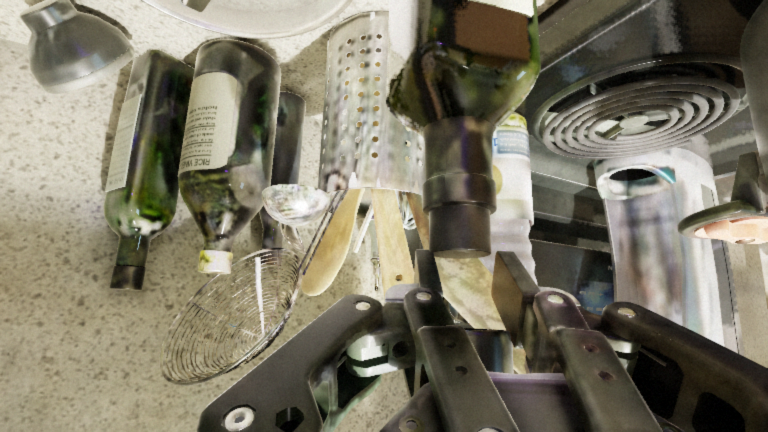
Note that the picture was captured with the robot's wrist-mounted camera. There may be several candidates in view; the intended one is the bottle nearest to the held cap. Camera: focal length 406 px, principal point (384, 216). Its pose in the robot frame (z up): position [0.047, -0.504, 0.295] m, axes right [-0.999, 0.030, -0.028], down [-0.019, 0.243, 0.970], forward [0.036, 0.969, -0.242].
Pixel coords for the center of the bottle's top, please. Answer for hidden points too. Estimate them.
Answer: (459, 254)
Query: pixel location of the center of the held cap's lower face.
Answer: (469, 329)
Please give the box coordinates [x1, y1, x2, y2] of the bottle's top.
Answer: [429, 249, 491, 258]
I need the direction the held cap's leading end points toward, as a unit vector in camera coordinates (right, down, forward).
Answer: [0.03, -0.97, 0.24]
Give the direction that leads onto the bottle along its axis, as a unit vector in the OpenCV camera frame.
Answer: [0.03, -0.97, 0.24]
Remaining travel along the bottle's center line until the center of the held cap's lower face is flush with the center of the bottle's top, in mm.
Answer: 28.7 mm
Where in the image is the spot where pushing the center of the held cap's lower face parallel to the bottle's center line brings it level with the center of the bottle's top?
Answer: (467, 252)
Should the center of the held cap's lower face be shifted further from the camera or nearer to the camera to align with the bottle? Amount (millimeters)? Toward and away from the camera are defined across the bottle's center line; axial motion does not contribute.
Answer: Hard to tell from this view: somewhere between 1.0 mm nearer and 10.0 mm further. I'd look again from closer, or from another side.
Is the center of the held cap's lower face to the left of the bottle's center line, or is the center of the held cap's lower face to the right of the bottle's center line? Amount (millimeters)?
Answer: Right, 3.1 mm
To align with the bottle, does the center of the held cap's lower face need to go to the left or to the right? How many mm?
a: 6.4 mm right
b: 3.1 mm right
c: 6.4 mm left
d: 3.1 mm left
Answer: d
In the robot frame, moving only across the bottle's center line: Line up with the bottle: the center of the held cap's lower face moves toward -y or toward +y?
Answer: +y
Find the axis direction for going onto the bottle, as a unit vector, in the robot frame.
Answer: [0.00, 0.00, -1.00]
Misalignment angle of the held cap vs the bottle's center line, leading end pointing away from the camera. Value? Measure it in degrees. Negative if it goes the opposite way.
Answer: -0.4
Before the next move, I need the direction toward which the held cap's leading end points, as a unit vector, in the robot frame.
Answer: [-0.01, -0.01, -1.00]
